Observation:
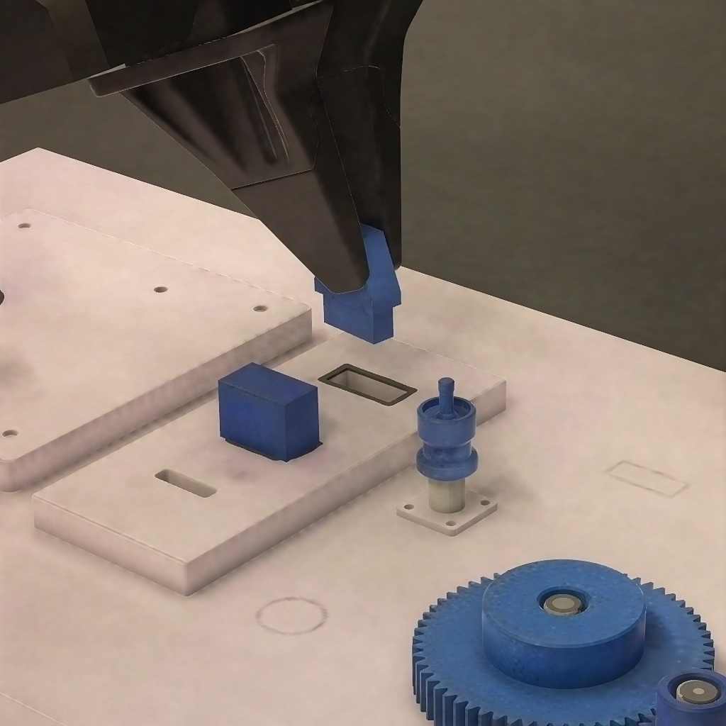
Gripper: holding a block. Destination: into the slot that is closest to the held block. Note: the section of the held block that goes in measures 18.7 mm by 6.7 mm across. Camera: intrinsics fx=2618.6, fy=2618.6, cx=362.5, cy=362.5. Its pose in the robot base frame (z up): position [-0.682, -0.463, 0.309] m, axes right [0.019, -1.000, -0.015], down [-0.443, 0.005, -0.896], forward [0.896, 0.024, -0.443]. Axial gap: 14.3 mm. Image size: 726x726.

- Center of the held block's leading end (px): (358, 329)
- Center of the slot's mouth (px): (367, 384)
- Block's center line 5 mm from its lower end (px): (358, 311)
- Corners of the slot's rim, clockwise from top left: (325, 379), (347, 367), (411, 390), (389, 402)
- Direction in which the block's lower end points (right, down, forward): [0.02, 0.90, 0.43]
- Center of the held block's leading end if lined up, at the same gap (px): (367, 332)
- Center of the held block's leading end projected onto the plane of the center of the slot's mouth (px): (359, 381)
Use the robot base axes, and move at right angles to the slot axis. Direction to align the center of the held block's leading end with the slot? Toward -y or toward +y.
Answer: -y
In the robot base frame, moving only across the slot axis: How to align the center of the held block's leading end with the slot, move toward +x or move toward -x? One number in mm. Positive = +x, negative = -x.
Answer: -1.9
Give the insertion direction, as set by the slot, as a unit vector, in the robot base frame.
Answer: [0.00, 0.00, -1.00]
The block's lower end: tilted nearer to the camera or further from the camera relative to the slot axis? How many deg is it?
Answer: Nearer, 1°
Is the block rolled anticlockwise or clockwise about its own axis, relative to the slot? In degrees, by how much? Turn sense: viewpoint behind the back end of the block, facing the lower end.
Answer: Clockwise, 8°
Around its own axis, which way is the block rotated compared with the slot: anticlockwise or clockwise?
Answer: Clockwise
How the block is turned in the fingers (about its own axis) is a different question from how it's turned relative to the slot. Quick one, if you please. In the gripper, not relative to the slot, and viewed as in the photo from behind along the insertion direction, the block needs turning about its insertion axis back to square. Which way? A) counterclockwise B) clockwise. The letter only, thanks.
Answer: A
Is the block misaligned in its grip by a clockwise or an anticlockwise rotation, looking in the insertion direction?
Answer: Clockwise
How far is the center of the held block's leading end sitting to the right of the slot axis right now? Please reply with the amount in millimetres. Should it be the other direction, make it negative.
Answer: -2.1
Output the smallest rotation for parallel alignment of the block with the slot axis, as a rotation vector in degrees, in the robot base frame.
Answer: [0, -1, 0]
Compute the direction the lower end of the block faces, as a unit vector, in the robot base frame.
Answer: [-0.01, -0.01, -1.00]
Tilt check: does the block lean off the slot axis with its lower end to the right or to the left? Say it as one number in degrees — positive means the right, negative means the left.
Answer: 0
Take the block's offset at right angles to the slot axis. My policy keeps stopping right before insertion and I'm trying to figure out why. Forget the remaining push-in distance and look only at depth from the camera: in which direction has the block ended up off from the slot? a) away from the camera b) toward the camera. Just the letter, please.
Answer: a
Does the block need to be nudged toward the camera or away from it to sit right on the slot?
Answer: Toward it
